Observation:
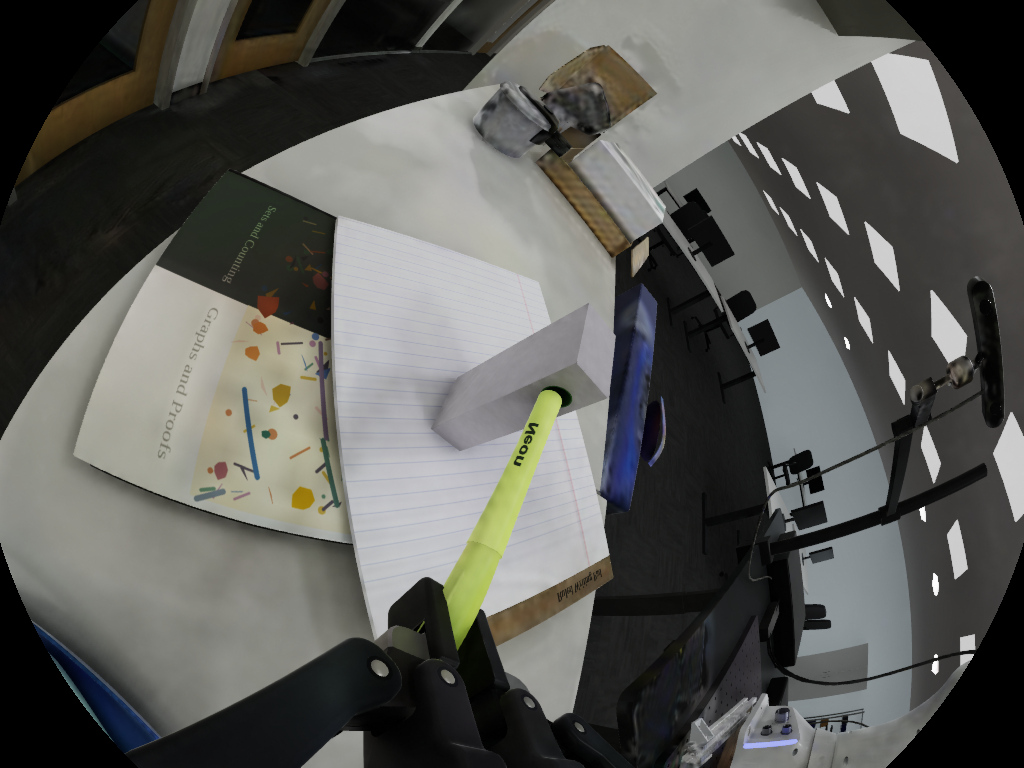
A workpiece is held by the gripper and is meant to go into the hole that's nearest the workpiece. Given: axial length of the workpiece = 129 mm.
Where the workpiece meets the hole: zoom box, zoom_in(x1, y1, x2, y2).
zoom_in(490, 350, 600, 460)
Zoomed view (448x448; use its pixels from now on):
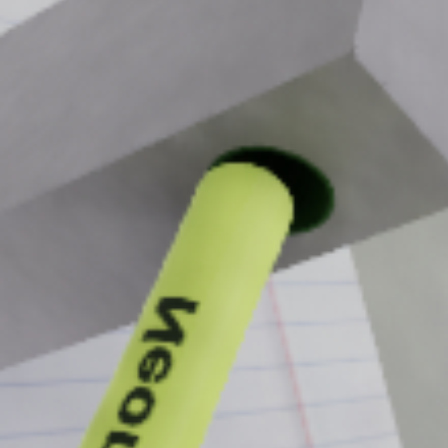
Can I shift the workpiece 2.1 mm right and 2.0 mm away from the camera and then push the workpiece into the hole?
No. Swing the workpiece's back end 6 deg right, pivoting on its leading end. Then make that move, and guide it straight in.
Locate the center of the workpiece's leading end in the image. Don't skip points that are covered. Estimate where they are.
(251, 189)
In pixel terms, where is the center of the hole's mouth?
(270, 192)
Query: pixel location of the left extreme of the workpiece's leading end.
(207, 173)
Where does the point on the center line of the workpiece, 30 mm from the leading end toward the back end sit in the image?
(159, 397)
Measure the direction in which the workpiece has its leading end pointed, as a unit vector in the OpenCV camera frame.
[0.37, -0.66, 0.65]
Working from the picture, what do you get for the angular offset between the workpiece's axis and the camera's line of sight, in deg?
48 deg
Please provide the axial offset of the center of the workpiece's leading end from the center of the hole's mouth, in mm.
2.1 mm
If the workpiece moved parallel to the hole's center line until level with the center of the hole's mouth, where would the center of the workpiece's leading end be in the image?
(254, 175)
